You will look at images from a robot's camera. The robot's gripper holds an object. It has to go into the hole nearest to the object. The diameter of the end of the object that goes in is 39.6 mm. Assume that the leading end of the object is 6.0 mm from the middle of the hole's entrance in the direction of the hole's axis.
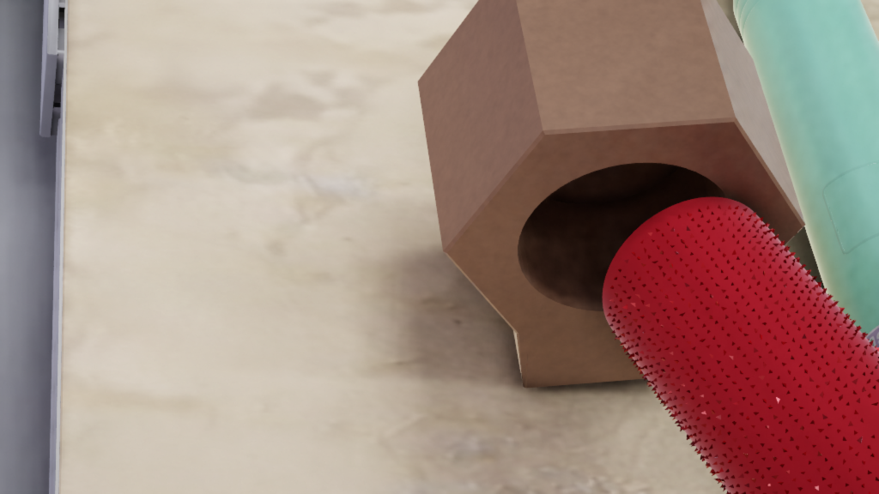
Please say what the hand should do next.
Tilt the object's tail end 16° to the left and 9° away from the viewer, pivoting on its leading end. Move the object 10.0 mm to the left and 7.3 mm toward the viewer. Then push it straight in.

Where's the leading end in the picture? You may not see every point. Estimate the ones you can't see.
(684, 272)

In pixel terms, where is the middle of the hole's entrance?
(626, 239)

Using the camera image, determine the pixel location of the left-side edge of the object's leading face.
(602, 310)

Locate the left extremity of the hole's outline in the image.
(519, 265)

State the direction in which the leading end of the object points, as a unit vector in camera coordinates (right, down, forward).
[-0.34, -0.54, 0.77]

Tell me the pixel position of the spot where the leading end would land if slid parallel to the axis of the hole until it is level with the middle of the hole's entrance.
(678, 251)

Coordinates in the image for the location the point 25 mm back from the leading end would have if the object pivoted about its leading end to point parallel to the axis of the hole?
(708, 367)

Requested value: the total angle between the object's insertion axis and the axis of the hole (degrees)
19
